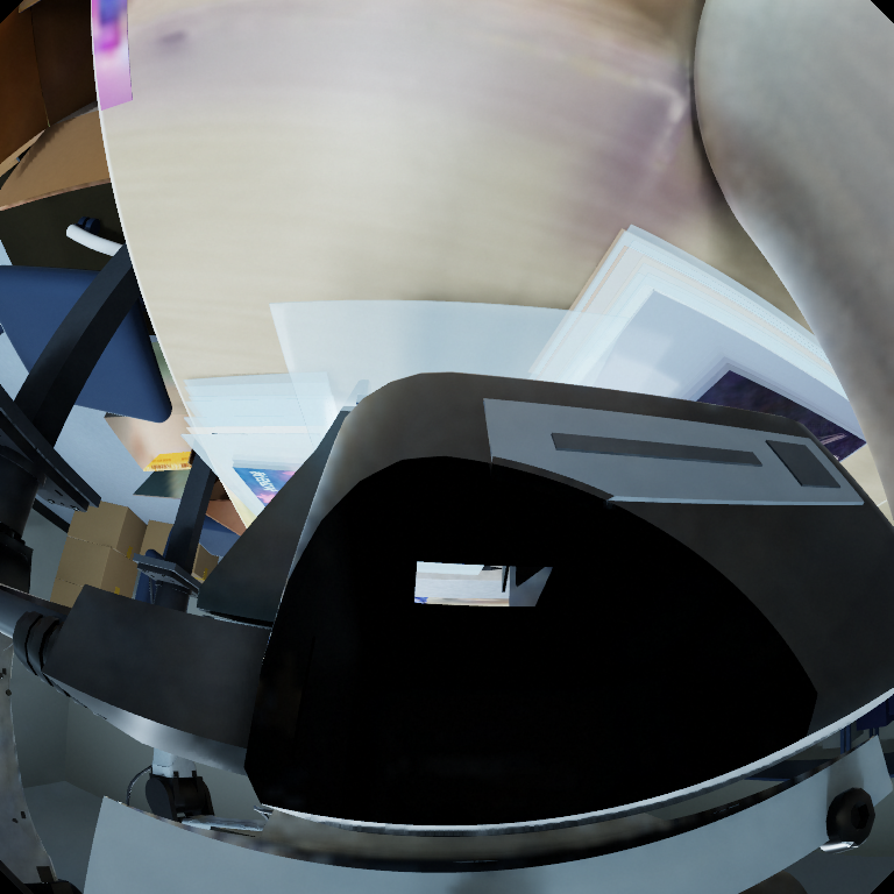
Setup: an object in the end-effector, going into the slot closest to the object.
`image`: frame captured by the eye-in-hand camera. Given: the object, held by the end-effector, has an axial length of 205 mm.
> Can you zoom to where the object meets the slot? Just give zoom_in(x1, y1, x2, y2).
zoom_in(200, 230, 750, 780)
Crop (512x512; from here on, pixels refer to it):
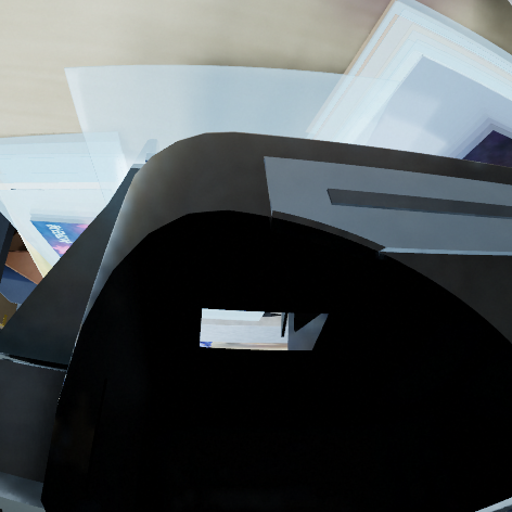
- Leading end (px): x=203, y=318
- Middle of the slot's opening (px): x=231, y=314
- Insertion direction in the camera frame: [-0.02, 0.53, 0.85]
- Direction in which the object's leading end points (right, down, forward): [-0.09, 0.53, 0.84]
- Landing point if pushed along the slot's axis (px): x=205, y=328
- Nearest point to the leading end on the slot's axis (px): x=232, y=302
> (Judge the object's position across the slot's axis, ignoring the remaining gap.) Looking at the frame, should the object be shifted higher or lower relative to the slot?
Higher
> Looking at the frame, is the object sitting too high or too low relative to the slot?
Too low
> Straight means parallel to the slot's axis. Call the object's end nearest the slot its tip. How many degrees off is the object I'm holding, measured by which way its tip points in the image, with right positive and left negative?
-4°
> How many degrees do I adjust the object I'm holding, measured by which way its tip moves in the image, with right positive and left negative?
4°
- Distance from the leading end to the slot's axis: 22 mm
